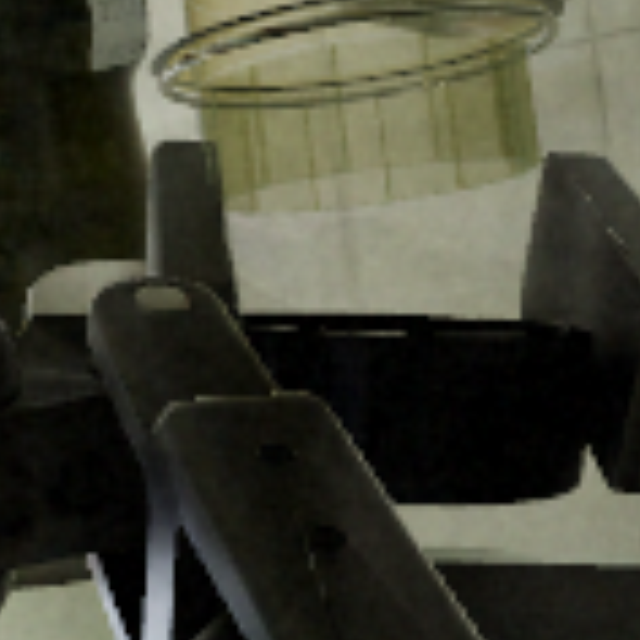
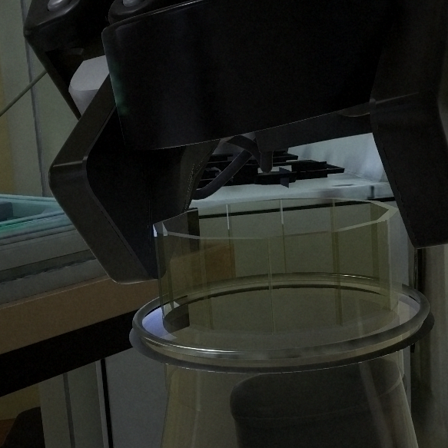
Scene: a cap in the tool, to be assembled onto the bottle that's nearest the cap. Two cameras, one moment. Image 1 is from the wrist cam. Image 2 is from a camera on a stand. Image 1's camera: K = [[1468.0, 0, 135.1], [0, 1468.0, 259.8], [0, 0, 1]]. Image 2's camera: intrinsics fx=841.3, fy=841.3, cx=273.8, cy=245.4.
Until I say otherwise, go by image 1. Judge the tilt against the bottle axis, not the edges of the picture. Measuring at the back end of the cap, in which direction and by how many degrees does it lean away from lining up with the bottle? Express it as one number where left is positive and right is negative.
+9°
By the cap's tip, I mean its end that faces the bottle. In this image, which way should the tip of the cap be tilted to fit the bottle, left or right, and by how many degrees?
Left, 9 degrees
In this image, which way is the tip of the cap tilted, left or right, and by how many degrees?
Right, 9 degrees
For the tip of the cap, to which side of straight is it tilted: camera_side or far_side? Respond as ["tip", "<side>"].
["tip", "camera_side"]
